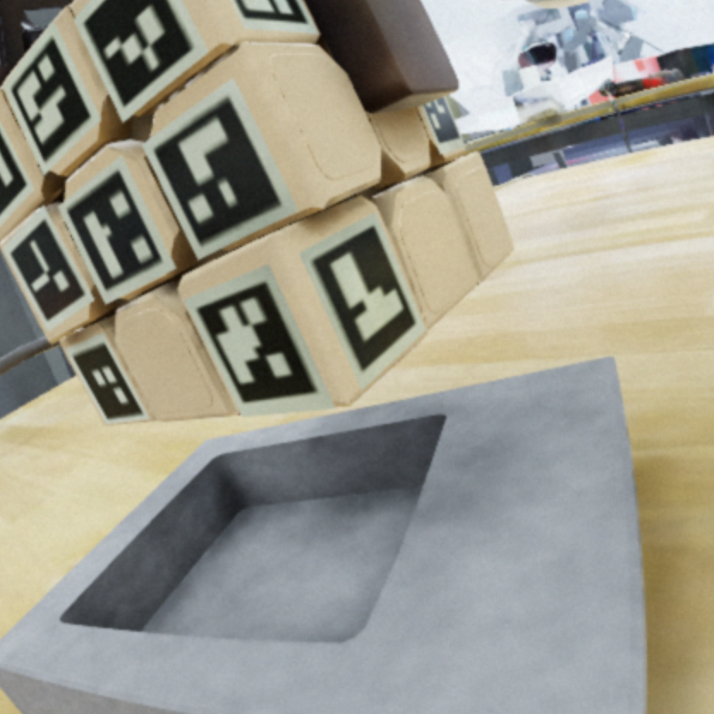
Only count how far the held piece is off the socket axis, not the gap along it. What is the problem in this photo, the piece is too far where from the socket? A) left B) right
B

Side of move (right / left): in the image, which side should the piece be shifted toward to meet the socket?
Left

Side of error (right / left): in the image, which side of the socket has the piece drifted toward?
Right
